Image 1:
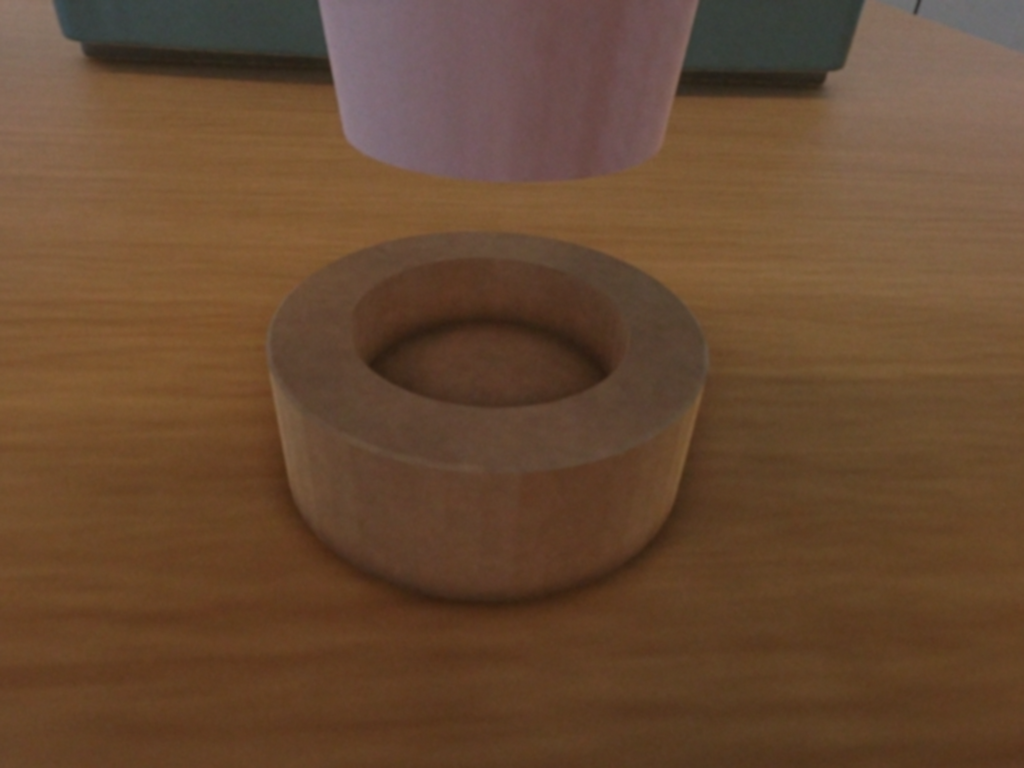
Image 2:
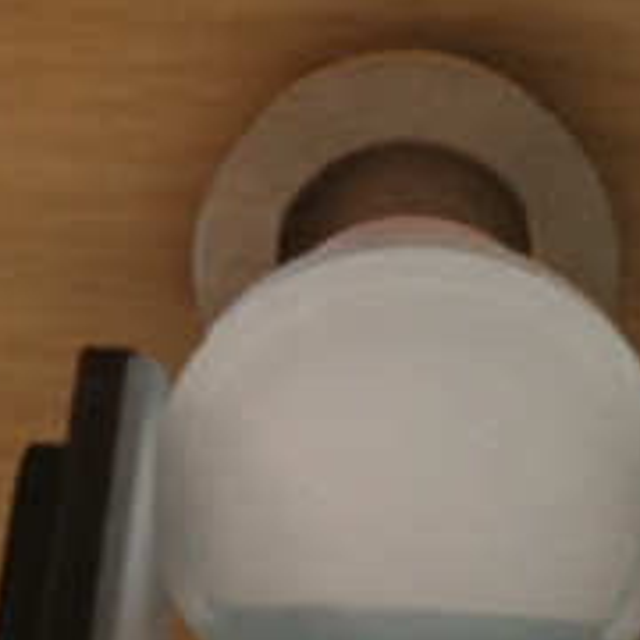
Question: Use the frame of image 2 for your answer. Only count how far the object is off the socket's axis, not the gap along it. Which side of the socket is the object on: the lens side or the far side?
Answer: the far side
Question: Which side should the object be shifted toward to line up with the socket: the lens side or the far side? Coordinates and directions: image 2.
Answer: the lens side
